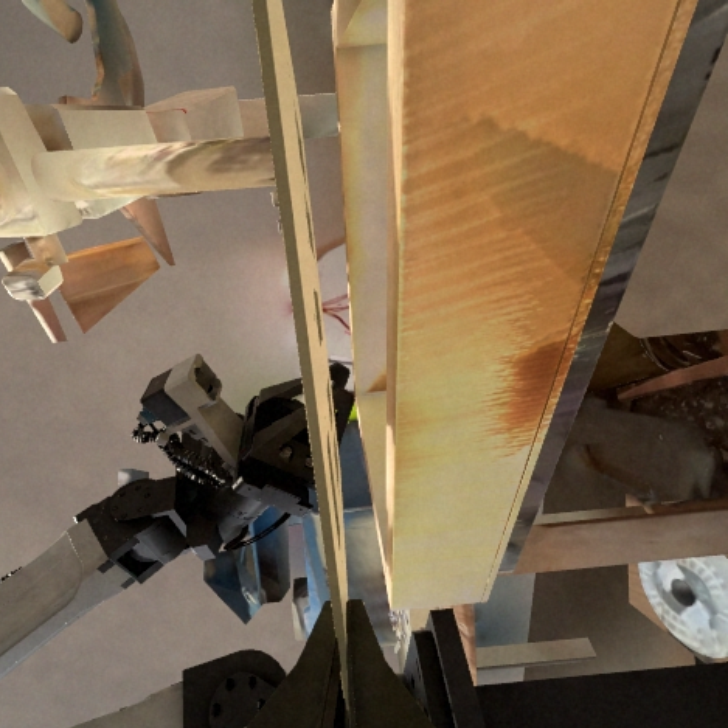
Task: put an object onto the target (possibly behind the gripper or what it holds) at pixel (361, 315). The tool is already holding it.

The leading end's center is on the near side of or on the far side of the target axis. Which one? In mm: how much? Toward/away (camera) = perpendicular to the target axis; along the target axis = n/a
Hard to tell from this view: probably between 25.0 mm to the near side and 5.0 mm to the far side. I'd look again from closer, or from another side.

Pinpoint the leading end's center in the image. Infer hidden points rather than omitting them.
(319, 320)

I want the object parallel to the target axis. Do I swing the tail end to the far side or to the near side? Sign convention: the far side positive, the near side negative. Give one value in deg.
-1

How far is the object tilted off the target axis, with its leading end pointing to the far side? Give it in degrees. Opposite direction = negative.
-1

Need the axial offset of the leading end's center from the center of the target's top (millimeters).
17.8

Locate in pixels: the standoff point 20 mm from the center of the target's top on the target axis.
(314, 320)

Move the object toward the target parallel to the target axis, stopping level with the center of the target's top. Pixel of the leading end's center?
(362, 315)

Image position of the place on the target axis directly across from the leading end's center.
(319, 320)

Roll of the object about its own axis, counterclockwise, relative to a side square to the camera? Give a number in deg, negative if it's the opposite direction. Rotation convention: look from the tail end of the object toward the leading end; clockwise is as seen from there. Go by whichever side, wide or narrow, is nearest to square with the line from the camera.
-3

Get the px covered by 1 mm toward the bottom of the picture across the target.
2.4

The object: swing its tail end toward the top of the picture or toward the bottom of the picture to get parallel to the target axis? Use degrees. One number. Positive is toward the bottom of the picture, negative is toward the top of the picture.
-1

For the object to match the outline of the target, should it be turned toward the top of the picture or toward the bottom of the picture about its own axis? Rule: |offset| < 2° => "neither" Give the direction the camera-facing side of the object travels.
down
